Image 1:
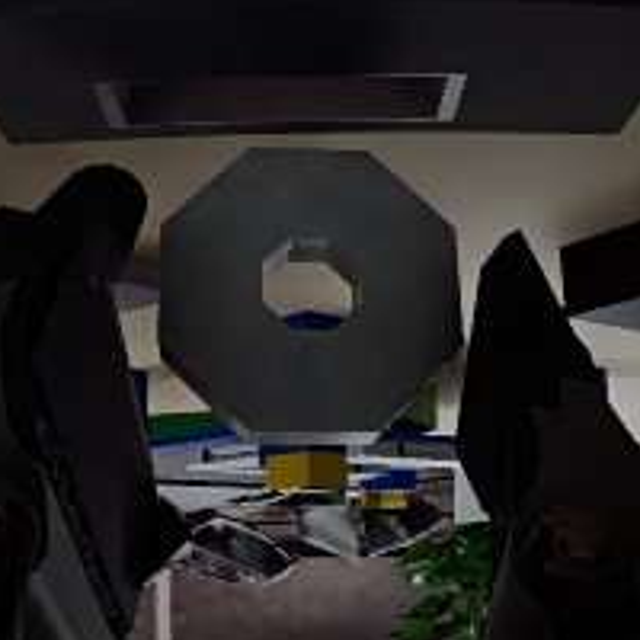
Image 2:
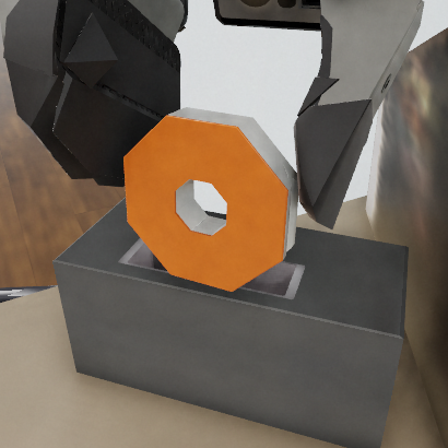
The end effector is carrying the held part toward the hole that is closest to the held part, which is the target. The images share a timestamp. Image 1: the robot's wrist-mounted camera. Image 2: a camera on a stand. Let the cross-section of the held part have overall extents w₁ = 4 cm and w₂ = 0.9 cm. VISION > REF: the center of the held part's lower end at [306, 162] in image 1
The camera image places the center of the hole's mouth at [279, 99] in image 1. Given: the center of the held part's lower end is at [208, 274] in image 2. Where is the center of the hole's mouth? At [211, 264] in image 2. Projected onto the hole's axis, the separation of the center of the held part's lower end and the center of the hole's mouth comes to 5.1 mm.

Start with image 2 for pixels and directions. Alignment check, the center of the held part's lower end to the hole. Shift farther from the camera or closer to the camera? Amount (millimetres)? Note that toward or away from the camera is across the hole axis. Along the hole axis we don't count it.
Farther, 10.8 mm
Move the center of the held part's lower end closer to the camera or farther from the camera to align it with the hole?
Farther
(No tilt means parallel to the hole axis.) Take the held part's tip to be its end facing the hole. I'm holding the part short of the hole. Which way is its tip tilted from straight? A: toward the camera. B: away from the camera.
A
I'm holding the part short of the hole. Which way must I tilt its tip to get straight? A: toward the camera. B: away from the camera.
B
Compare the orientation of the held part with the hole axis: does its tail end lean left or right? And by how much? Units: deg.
Right, 2 deg
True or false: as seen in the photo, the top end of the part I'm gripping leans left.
False
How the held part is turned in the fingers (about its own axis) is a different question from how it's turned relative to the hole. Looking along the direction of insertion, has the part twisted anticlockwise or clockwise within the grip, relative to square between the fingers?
clockwise
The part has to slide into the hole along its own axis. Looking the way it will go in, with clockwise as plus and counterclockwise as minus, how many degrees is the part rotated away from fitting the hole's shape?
+5°
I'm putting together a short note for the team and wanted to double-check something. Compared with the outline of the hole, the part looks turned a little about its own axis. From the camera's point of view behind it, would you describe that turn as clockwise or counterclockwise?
Clockwise
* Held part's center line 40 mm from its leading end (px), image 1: [312, 439]
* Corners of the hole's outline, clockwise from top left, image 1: [109, 84], [448, 76], [436, 118], [126, 125]
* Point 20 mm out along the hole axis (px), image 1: [281, 239]
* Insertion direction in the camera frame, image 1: [-0.01, -0.98, 0.20]
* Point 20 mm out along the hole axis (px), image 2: [209, 199]
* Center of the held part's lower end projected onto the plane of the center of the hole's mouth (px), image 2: [209, 290]
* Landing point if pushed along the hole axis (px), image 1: [305, 130]
